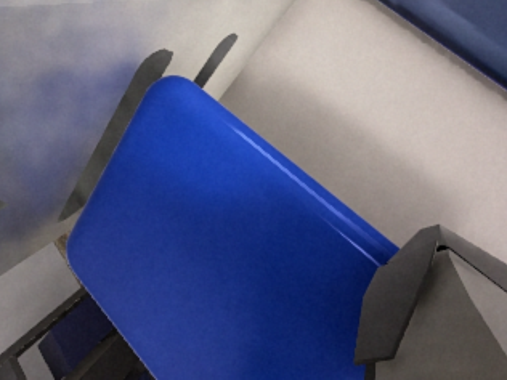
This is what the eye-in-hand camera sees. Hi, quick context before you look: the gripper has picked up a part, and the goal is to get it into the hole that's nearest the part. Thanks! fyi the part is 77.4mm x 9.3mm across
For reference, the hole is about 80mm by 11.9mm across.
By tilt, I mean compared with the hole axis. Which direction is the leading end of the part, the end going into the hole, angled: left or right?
left
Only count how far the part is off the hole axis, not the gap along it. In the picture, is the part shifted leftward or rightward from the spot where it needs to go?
It's shifted leftward.
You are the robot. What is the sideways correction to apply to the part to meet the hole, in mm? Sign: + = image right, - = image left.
+2.9 mm
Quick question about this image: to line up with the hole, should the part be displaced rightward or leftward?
It should be displaced rightward.
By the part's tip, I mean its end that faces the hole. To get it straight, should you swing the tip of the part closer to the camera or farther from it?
closer
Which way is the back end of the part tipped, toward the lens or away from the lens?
Toward the lens
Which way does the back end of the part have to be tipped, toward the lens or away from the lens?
Away from the lens
